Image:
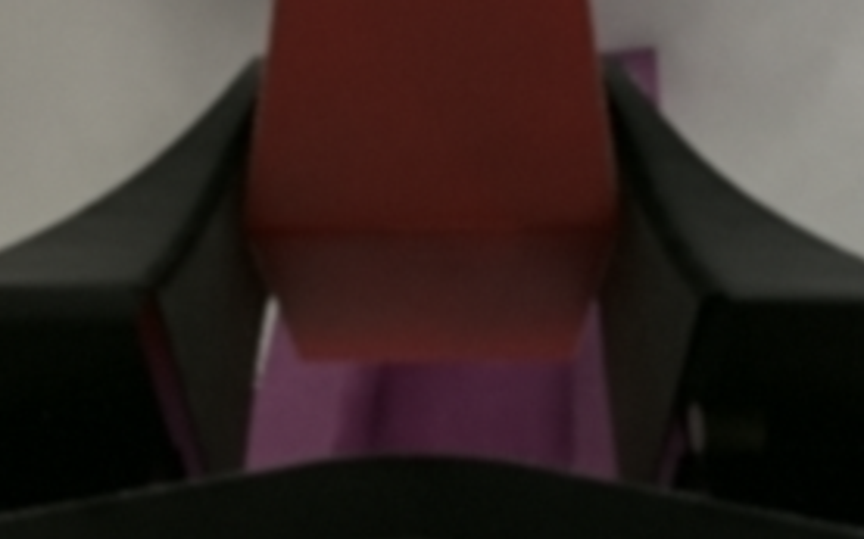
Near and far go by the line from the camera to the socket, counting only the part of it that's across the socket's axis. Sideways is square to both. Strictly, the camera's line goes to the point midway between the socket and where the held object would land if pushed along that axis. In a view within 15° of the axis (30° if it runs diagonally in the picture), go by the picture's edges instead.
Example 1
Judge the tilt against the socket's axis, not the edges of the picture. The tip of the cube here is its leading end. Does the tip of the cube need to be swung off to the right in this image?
Yes.
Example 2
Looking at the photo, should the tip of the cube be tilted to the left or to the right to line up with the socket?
To the right.
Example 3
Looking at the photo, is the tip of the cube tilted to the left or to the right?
To the left.
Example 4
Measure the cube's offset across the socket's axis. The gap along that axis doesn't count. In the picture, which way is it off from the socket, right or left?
right
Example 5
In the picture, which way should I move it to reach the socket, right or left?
left
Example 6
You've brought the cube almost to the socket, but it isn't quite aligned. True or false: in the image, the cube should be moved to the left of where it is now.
True
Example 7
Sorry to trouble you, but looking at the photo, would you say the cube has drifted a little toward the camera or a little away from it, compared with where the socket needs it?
away
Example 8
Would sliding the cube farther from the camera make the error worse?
Yes
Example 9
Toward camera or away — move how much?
4 mm toward the camera.
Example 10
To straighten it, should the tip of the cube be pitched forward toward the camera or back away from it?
The tip should be pitched forward toward the camera.
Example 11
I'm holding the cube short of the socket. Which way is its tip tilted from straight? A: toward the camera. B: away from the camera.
B
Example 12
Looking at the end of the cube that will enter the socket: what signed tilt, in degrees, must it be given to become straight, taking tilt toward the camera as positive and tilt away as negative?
11.2°
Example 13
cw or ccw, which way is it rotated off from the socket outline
ccw
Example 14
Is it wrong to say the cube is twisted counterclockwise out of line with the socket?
No
